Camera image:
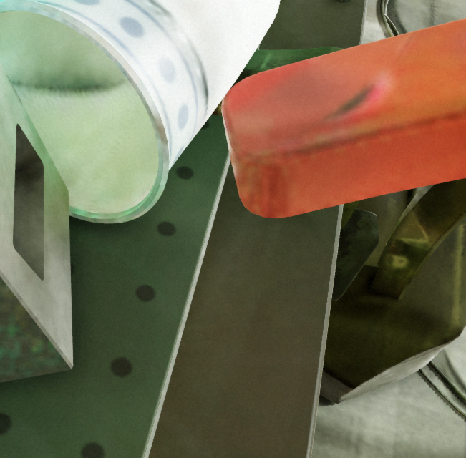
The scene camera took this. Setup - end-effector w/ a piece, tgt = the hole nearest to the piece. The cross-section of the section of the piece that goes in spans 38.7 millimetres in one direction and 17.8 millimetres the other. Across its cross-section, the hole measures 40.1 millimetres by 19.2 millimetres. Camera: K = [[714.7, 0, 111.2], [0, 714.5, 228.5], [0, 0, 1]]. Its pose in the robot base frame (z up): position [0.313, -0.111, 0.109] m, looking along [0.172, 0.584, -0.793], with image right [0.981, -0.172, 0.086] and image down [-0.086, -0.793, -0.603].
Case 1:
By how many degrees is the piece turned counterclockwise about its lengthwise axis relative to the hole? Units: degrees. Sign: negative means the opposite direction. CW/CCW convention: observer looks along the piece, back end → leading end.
-13.2
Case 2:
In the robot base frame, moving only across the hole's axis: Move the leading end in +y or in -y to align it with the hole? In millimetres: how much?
1 mm -y
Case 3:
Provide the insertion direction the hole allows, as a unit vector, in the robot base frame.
[-0.93, 0.11, -0.36]
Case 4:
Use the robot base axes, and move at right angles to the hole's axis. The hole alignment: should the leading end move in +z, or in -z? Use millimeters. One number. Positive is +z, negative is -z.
0
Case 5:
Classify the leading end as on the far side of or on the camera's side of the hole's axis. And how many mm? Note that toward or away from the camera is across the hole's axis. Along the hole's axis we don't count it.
1 mm to the far side
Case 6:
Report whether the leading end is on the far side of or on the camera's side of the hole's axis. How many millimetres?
1 mm to the far side
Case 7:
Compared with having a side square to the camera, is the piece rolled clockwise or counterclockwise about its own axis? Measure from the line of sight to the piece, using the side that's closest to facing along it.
counterclockwise
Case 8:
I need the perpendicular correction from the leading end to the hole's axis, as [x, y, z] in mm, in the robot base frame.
[-0.1, -0.7, 0.2]
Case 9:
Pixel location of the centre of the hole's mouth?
(29, 200)
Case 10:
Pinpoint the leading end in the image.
(228, 152)
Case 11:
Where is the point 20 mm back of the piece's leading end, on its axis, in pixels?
(316, 131)
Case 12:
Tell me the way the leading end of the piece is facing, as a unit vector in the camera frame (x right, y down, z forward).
[-0.96, 0.22, 0.18]
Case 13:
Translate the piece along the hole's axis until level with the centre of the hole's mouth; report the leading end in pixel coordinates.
(30, 198)
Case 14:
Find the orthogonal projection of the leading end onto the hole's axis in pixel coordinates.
(229, 154)
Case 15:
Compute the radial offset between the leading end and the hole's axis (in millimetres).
1
